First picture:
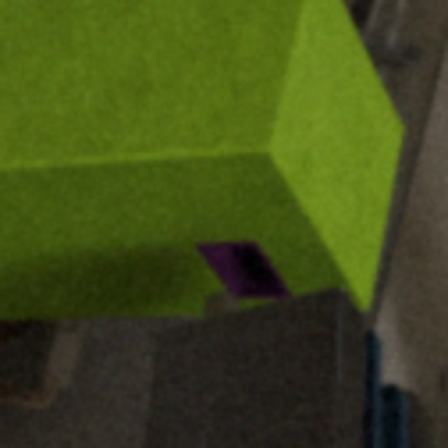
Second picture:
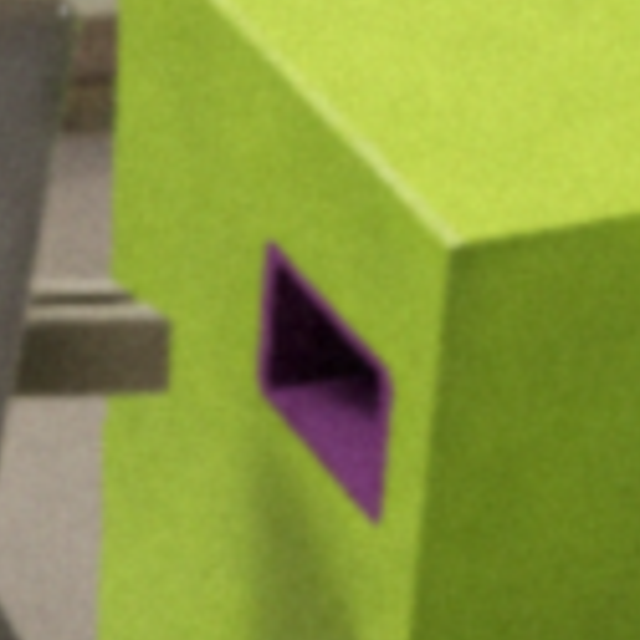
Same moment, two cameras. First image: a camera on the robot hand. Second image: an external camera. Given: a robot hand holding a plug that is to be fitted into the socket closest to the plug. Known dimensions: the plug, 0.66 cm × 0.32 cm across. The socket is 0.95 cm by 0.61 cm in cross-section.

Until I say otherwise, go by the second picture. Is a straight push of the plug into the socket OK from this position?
No. Tilt the plug's tail end 8° toward the bottom of the picture, pivoting on its leading end. Twist it 16° clockwise, as seen from its tail end. Shift the plug 0.31 cm toward the bottom of the picture and 0.17 cm toward the viewer. Then slide it straight in.
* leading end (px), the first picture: [234, 308]
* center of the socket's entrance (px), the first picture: [245, 271]
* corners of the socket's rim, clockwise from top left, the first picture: [201, 248], [253, 246], [286, 293], [236, 295]
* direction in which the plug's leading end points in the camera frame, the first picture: [0.08, -0.84, 0.54]
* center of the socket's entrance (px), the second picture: [322, 382]
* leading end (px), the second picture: [141, 336]
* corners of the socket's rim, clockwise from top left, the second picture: [275, 258], [382, 377], [370, 506], [266, 386]
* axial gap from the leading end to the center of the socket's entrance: 0.66 cm
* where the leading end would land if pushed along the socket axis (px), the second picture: [291, 310]
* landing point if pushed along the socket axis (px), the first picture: [247, 255]
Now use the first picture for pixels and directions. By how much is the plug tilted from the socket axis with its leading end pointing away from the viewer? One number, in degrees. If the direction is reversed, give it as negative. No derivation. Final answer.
+7
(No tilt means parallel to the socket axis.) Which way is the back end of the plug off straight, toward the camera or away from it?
Toward the camera, by 7°.
